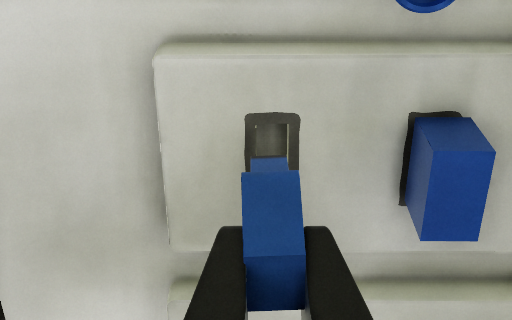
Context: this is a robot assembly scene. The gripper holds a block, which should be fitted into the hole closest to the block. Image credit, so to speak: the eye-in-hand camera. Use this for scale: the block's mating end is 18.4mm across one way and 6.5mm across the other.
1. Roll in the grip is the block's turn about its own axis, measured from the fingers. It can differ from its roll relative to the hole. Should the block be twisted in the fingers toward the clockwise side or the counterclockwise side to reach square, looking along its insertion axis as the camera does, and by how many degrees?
the clockwise side, 2 degrees

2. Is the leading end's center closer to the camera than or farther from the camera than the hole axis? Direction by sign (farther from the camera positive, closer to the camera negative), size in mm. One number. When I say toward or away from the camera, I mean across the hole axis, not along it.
-4.8

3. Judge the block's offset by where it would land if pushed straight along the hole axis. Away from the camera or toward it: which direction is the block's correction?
Away from the camera.

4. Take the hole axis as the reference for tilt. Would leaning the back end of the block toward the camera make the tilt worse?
Yes

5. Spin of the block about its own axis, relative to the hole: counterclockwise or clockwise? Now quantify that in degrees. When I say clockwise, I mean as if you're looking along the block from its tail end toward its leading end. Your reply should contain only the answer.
Counterclockwise, 2 degrees

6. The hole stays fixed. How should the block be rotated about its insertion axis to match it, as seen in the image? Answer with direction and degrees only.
clockwise 2 degrees
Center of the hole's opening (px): (272, 162)
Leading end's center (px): (270, 200)
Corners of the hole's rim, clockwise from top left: (255, 123), (289, 123), (287, 199), (255, 199)
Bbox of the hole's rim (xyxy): [255, 123, 289, 199]
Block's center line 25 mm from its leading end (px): (275, 279)
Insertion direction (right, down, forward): [0.02, -0.47, 0.88]
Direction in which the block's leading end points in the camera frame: [-0.01, -0.40, 0.91]

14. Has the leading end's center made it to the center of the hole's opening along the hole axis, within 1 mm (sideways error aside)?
No
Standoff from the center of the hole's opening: 24.0 mm
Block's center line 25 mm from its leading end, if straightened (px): (271, 289)
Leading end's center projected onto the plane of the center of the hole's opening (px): (269, 143)
